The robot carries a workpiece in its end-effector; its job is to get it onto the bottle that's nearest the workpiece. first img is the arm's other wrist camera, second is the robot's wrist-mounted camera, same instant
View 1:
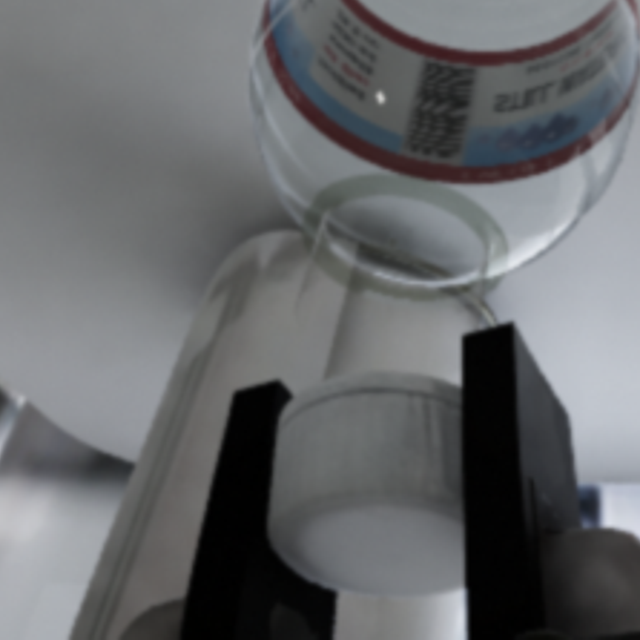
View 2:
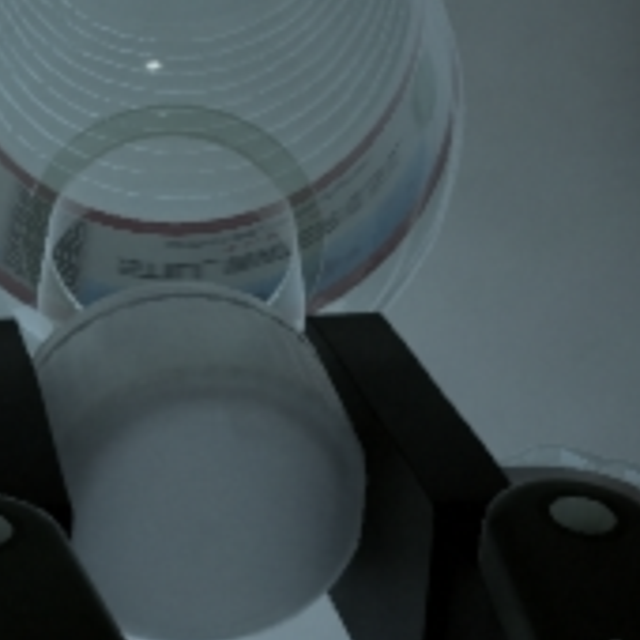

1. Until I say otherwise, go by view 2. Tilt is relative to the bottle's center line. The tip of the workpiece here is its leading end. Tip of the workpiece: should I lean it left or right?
Right.

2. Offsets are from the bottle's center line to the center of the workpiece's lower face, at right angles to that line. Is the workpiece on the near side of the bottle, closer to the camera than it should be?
No
